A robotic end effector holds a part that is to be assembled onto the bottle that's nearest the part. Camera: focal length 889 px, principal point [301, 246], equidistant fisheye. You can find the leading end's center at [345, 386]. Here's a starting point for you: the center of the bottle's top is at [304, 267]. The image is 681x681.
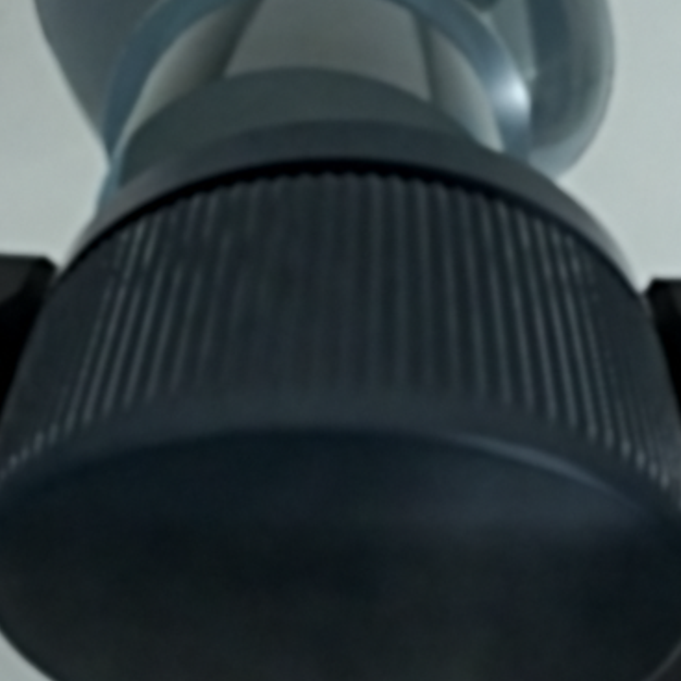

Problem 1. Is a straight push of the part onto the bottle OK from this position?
Not yet. Swing the part's back end 2 degrees toward the viewer, pivoting on its leading end. Move the part 3.3 mm to the left. Then push it straight on.
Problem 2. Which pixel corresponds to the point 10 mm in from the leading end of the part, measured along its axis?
[340, 515]
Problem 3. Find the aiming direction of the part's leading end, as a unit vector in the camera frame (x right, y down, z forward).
[0.06, -0.62, 0.78]
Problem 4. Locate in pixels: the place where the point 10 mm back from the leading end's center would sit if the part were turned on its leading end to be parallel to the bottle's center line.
[341, 511]
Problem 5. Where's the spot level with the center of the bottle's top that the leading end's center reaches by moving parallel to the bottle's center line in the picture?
[349, 269]
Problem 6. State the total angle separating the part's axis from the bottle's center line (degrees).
2
